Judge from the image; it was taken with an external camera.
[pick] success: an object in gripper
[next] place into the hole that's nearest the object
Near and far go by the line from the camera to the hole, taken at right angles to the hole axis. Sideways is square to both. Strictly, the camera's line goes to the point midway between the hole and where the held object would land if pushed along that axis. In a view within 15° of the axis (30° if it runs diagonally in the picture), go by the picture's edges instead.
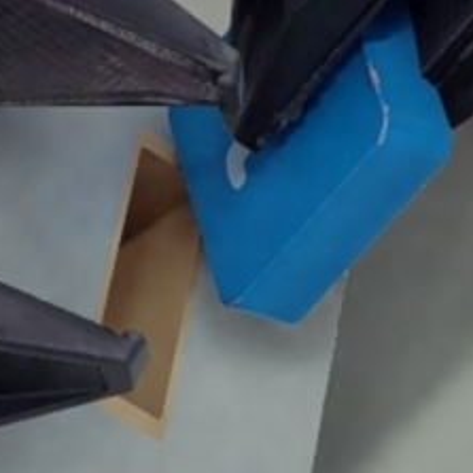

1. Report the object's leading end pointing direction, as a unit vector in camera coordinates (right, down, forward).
[-0.57, 0.61, 0.55]
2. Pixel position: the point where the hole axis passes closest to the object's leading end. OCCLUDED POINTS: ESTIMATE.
(172, 267)
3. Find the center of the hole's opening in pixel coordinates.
(151, 280)
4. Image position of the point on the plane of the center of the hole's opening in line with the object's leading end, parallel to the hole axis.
(203, 232)
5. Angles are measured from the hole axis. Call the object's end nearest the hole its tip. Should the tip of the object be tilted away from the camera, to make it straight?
Yes
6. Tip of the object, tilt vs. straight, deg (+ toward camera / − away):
9°
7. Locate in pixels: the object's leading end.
(224, 218)
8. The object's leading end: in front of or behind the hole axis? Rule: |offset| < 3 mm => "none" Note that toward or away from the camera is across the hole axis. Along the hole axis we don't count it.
Behind
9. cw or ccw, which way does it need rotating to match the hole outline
cw
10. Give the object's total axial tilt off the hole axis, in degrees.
16°
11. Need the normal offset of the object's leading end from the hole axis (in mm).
12 mm
